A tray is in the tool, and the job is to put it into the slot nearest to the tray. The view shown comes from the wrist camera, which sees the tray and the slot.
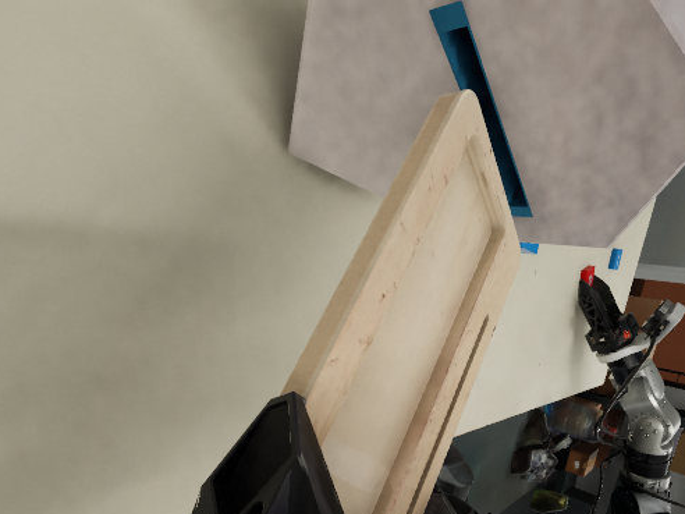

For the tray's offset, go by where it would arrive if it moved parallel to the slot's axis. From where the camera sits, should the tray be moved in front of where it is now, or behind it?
behind

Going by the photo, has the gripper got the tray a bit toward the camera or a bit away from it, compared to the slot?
A bit toward the camera, 1 mm.

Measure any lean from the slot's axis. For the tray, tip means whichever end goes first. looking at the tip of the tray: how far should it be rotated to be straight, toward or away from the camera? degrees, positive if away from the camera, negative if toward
-9°

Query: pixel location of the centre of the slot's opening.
[492, 136]

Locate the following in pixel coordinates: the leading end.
[491, 184]

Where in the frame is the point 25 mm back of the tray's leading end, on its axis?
[463, 247]

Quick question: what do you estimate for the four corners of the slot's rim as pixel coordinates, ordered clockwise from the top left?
[439, 33], [467, 26], [528, 207], [507, 206]

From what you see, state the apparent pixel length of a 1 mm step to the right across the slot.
3.2

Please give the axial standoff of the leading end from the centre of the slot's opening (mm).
16

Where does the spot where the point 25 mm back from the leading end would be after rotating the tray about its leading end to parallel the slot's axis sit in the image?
[460, 254]

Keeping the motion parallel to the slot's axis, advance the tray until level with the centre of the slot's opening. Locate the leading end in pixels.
[510, 143]
